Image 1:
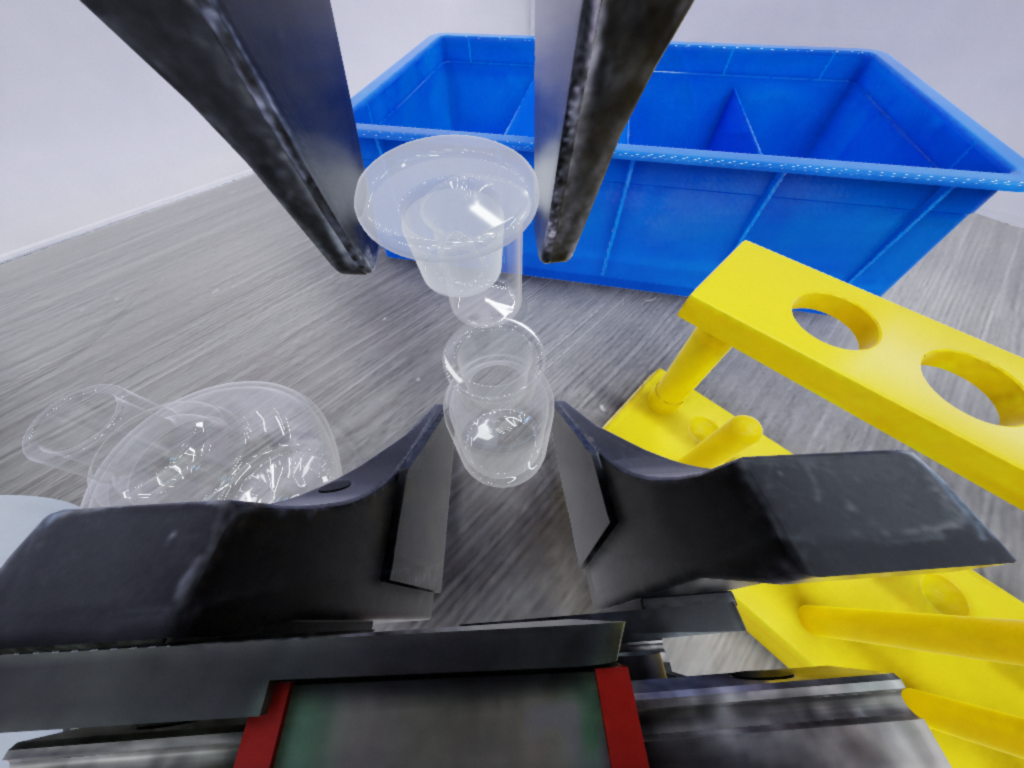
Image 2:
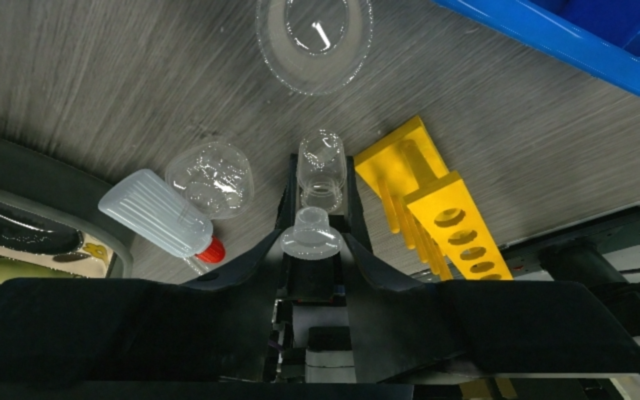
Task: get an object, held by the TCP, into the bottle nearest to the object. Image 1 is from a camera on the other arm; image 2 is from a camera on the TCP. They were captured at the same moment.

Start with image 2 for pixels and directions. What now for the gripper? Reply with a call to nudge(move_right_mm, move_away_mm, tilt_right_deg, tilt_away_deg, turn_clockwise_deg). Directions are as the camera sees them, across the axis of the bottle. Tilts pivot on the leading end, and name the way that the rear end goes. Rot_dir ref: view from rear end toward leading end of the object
nudge(6.6, 10.0, 0, -5, 0)
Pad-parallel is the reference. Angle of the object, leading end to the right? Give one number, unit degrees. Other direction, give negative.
0
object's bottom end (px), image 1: [461, 266]
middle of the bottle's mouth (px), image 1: [493, 353]
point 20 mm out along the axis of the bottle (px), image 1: [488, 308]
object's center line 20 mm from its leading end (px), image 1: [448, 194]
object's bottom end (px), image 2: [312, 216]
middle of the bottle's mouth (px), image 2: [321, 200]
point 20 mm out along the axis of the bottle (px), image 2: [321, 219]
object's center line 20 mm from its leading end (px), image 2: [311, 242]
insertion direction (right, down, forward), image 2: [0.00, -0.69, 0.72]
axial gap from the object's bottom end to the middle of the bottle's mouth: 25.7 mm
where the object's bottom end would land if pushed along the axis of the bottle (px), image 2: [313, 190]
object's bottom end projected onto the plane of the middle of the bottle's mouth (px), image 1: [473, 331]
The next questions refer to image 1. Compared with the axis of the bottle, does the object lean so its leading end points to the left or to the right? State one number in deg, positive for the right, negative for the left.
0
